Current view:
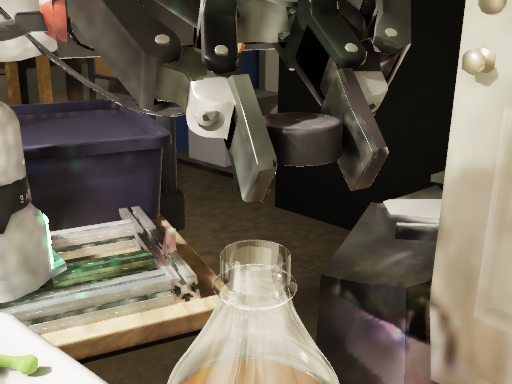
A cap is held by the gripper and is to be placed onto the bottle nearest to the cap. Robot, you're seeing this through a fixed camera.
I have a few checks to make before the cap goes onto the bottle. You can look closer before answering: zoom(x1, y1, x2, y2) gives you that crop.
zoom(190, 90, 420, 320)
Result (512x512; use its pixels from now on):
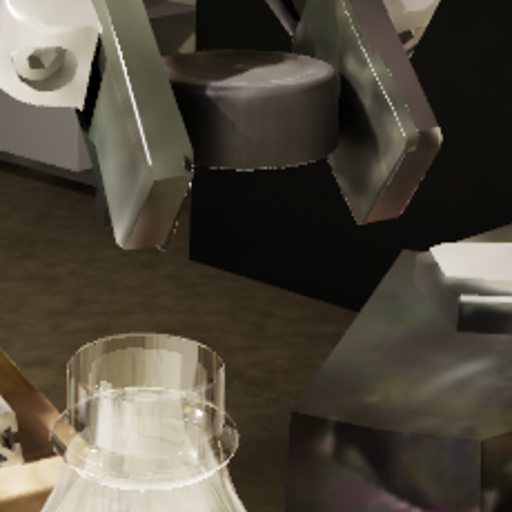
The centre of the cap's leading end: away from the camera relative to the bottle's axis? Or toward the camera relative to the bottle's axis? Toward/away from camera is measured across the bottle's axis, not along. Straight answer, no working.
Away
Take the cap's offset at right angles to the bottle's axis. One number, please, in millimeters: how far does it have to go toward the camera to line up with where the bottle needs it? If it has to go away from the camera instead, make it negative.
+9.7 mm
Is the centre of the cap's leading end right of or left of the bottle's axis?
Right
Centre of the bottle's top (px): (146, 361)
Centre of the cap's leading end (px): (238, 142)
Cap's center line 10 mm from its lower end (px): (239, 78)
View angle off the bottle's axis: 66 deg
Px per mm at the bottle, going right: 6.5
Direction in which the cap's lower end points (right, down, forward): [0.00, 0.95, 0.32]
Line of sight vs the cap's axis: 75 deg
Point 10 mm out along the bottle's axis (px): (147, 301)
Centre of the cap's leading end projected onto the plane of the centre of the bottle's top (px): (230, 340)
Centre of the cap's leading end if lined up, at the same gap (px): (150, 156)
